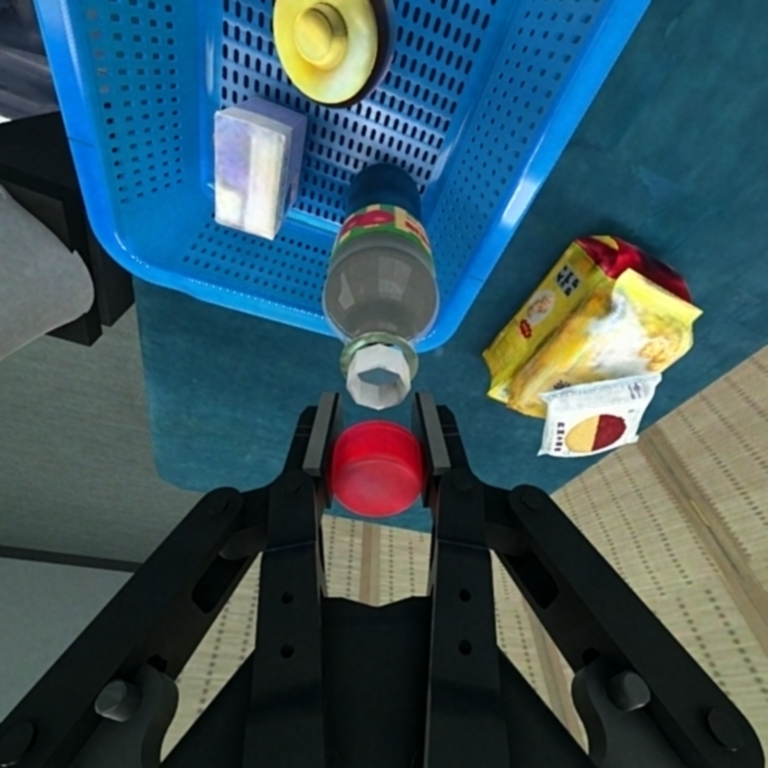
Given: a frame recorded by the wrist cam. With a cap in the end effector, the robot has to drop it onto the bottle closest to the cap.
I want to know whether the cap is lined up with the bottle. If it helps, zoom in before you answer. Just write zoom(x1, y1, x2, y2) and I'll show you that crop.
zoom(260, 280, 510, 530)
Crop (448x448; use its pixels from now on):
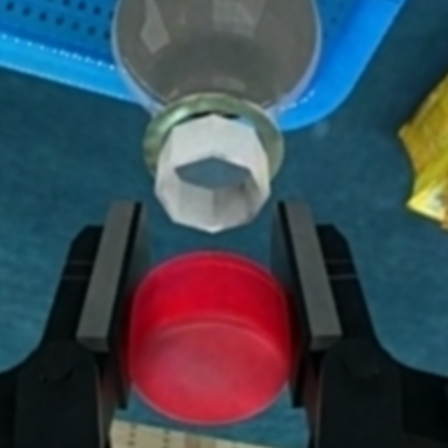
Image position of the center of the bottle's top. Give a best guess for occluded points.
(212, 193)
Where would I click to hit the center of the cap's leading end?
(210, 313)
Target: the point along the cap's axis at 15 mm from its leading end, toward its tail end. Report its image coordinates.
(209, 371)
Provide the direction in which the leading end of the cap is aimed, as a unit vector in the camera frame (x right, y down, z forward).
[-0.01, -0.52, 0.85]
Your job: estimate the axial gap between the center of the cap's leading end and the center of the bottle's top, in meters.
0.027 m
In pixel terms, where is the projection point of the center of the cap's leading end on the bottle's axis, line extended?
(209, 291)
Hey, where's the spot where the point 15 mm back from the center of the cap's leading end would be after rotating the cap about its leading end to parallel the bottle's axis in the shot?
(208, 382)
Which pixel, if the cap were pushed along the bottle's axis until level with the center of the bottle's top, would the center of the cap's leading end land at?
(212, 215)
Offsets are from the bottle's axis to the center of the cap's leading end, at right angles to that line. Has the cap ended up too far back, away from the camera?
Yes
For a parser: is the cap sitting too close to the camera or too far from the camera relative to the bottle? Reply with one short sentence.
It is too far from the camera.
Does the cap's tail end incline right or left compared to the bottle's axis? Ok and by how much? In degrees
right, 0.8°
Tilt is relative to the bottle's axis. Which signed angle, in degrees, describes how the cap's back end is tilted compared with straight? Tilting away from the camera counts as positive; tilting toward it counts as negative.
-12.7°
